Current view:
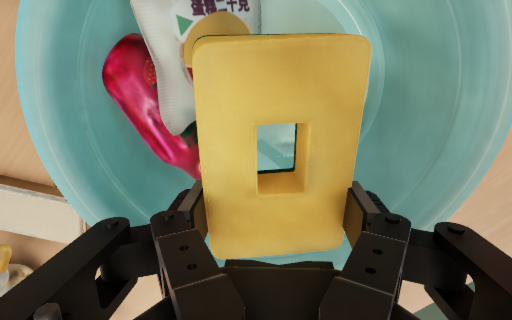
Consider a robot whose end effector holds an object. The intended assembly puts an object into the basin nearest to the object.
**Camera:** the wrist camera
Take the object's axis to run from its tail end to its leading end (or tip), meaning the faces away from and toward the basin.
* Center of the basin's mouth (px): (268, 130)
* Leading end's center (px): (271, 143)
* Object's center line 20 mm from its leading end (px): (279, 162)
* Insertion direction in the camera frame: [0.00, -0.47, 0.88]
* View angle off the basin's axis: 23 degrees
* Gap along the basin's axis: 14 mm
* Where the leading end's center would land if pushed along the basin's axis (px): (270, 131)
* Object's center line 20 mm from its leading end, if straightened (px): (273, 162)
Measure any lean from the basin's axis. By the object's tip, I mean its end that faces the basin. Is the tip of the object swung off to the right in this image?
No.
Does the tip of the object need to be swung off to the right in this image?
Yes.
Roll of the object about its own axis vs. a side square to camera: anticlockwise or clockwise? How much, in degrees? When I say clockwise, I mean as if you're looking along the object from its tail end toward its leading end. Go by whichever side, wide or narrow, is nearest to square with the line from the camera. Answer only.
Clockwise, 20 degrees
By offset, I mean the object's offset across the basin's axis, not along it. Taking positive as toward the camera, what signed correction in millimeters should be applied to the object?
+1 mm
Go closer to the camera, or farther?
Closer.
